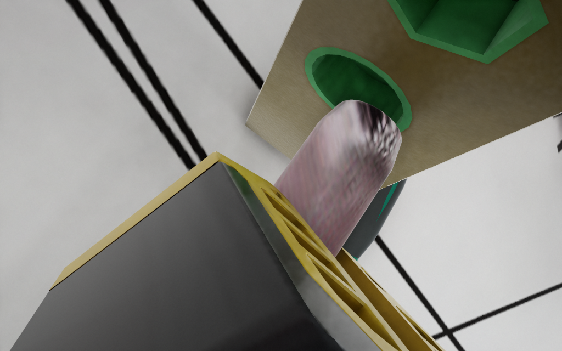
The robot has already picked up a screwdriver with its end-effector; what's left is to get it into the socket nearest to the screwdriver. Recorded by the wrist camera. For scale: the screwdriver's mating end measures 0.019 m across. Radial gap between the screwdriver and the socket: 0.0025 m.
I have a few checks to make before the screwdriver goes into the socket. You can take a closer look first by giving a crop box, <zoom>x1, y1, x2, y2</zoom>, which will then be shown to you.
<zoom>262, 0, 562, 300</zoom>
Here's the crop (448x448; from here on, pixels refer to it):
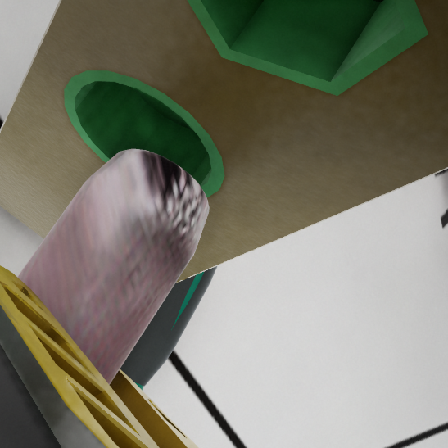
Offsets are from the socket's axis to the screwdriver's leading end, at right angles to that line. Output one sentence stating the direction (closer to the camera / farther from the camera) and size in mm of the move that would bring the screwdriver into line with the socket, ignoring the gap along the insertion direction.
Move it 1.8 mm farther from the camera.
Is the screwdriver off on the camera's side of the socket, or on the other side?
the camera's side
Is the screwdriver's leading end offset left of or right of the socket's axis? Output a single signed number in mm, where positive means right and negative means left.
+6.5
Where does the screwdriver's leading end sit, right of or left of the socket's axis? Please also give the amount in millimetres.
right, 6.5 mm
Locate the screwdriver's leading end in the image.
(167, 176)
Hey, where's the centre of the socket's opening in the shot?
(140, 139)
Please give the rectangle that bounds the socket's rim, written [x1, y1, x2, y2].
[75, 81, 210, 191]
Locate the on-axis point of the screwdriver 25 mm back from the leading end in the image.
(75, 311)
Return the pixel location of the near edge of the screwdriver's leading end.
(182, 157)
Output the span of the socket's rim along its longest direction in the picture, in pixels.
157 px
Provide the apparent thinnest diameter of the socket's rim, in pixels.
77 px
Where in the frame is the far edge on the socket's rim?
(122, 168)
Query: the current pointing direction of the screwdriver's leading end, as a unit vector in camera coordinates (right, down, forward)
[0.56, -0.79, 0.25]
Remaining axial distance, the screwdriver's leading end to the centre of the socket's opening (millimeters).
3.7 mm
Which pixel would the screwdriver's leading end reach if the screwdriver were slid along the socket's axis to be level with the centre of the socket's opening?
(179, 158)
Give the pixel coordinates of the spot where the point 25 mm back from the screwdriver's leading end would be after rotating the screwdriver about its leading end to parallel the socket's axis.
(75, 309)
